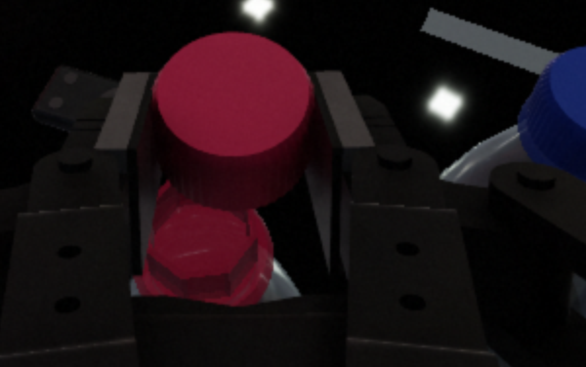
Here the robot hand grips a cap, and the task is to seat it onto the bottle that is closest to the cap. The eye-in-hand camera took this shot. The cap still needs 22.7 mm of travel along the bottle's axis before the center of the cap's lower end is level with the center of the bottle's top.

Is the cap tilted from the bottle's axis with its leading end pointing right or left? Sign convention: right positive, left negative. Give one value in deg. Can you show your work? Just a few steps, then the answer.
Leading end at (233, 139)
10 mm back along its center line: (233, 109)
If it were straight, that would be at (232, 110)
The difference has a component of 0.6 px right
At about 5.44 px/mm, that's 0.6 / 5.44 = 0.1 mm
Its top leans asin(0.1 / 10) = 1° that way, so its leading end points left
So: -1

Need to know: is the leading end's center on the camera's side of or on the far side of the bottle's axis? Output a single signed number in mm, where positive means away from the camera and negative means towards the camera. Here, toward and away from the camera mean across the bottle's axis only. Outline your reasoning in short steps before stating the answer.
Leading end at (233, 139), bottle at (199, 221)
Gap along the axis ≈ 22.7 mm
Pushed straight on, it lands at (234, 195)
Its miss has a component of 24.0 px away from the camera
Scale that way ≈ 4.38 px/mm
Offset = 24.0 / 4.38 = 5.5 mm
So: 5.5

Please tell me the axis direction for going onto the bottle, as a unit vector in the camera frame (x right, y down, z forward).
[0.02, 0.67, 0.74]

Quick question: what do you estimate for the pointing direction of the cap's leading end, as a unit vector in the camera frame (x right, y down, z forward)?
[0.01, 0.69, 0.73]

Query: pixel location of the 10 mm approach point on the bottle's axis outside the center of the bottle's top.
(196, 199)
